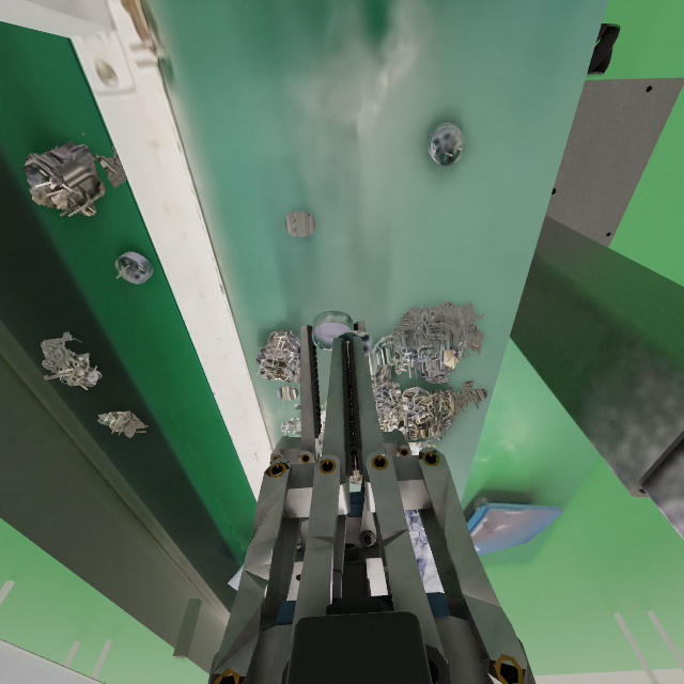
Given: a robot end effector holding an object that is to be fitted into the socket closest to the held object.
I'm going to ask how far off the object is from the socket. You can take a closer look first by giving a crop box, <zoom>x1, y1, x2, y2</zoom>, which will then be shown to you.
<zoom>290, 250, 420, 380</zoom>
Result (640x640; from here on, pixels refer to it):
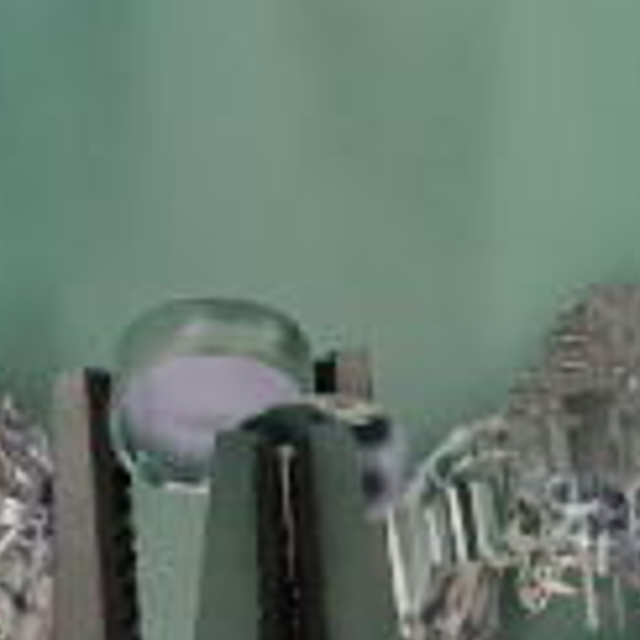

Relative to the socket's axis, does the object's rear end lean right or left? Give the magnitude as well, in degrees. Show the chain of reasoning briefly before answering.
Leading end at (317, 462)
10 mm back along its center line: (320, 510)
If it were straight, that would be at (321, 511)
The difference has a component of 0.9 px left
At about 8.32 px/mm, that's 0.9 / 8.32 = 0.1 mm
Its rear end leans asin(0.1 / 10) = 1° that way, so its leading end points right
Answer: 1° left

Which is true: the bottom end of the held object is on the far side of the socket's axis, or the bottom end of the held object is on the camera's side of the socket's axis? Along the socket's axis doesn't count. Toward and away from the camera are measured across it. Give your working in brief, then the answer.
Leading end at (317, 462), socket at (212, 424)
Gap along the axis ≈ 6.9 mm
Pushed straight in, it lands at (313, 431)
Its miss has a component of 12.8 px away from the camera
Scale that way ≈ 6.38 px/mm
Offset = 12.8 / 6.38 = 2.0 mm
Answer: Far side

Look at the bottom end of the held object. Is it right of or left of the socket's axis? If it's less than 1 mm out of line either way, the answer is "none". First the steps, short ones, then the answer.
Leading end at (317, 462), socket at (212, 424)
Gap along the axis ≈ 6.9 mm
Pushed straight in, it lands at (313, 431)
Its miss has a component of 100.5 px right
Scale that way ≈ 7.79 px/mm
Offset = 100.5 / 7.79 = 12.9 mm
Answer: Right

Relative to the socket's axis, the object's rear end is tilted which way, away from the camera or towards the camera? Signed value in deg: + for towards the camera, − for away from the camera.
1

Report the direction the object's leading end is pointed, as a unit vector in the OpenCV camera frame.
[-0.02, -0.57, 0.82]

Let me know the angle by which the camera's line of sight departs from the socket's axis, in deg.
35

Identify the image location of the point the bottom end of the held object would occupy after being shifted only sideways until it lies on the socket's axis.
(213, 455)

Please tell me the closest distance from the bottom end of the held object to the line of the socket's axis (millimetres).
13.1
